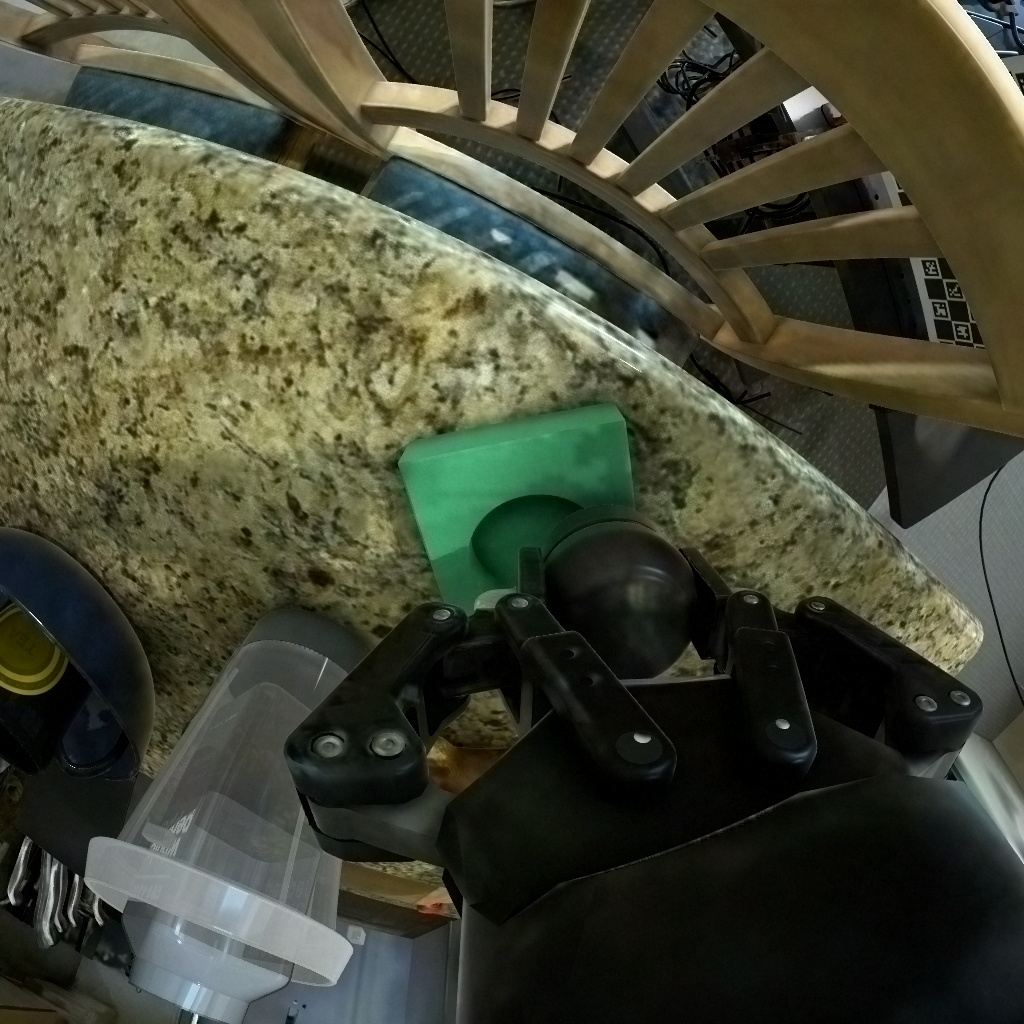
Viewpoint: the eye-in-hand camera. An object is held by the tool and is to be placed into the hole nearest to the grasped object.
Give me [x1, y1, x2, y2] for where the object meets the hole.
[400, 300, 800, 700]
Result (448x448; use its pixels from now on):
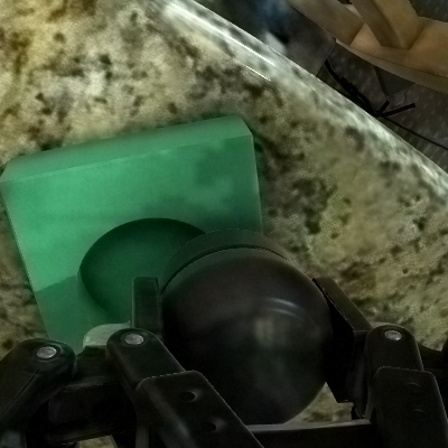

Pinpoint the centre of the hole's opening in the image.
(155, 289)

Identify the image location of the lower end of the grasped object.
(227, 296)

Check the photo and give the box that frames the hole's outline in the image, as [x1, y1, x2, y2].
[76, 218, 232, 350]

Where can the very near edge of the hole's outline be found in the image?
(140, 219)

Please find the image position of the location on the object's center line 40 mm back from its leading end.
(250, 371)

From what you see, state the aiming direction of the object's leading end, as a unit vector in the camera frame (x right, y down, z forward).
[0.01, -0.39, 0.92]

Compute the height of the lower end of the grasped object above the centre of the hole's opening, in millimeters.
12.0 mm

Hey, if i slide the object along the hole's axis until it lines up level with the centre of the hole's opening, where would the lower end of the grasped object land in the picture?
(222, 277)

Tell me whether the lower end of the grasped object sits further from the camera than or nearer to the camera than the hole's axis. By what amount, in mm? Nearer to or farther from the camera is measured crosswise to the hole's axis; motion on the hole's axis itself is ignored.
Nearer, 0.3 mm

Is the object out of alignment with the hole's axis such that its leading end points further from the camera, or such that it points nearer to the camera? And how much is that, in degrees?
Further, 5°

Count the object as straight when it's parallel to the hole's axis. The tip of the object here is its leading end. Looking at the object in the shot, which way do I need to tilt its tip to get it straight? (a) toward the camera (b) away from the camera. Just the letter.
a
